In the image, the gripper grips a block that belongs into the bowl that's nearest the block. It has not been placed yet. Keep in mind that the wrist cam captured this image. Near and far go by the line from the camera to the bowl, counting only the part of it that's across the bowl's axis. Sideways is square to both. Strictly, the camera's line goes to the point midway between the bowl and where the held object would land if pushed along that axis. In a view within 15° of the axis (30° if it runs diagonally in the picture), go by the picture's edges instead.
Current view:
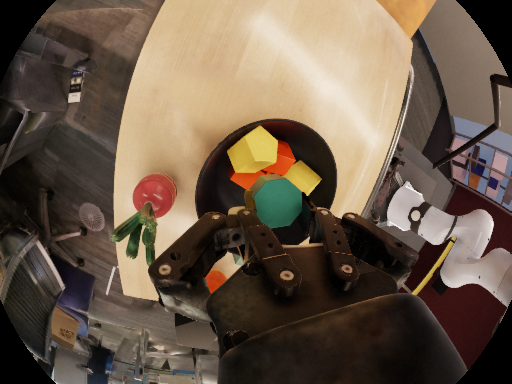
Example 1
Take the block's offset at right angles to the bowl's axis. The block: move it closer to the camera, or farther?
Farther
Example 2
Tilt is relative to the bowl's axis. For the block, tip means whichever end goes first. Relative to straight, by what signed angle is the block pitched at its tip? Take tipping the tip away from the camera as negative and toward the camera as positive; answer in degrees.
-17°
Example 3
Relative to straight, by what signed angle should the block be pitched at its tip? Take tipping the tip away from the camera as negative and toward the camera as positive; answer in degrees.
+17°
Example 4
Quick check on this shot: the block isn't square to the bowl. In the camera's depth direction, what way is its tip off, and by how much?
Away from the camera, 17°
